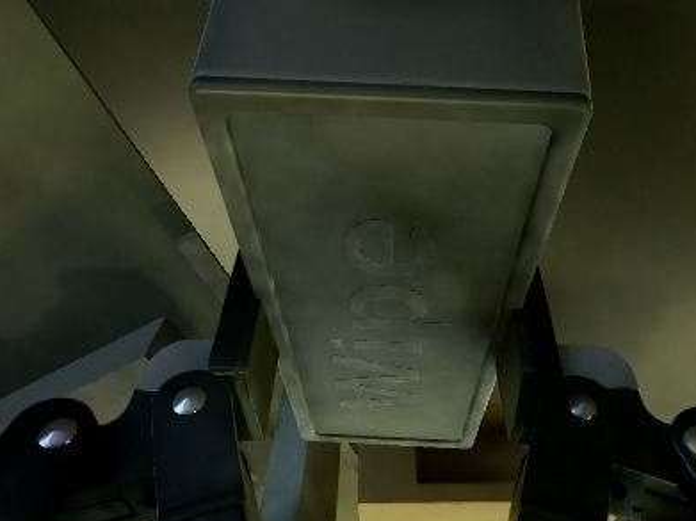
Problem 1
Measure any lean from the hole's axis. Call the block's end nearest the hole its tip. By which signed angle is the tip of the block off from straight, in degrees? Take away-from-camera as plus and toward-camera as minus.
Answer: +4°
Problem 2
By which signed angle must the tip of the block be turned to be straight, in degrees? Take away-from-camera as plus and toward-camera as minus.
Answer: -4°
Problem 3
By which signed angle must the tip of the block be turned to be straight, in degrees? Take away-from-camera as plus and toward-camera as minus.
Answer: -4°
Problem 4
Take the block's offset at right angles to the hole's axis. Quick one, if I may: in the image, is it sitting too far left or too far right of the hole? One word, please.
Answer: left
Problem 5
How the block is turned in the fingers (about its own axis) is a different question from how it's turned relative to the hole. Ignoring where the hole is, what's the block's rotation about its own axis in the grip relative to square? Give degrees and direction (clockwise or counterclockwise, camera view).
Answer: 3° clockwise
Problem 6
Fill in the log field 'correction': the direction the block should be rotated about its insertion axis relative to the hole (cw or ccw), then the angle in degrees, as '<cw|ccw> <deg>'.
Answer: ccw 3
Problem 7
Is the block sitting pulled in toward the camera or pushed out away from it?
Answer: Pulled in toward the camera, 7.2 mm.
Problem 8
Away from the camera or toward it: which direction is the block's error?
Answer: Toward the camera.
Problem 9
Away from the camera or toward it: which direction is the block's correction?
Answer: Away from the camera.
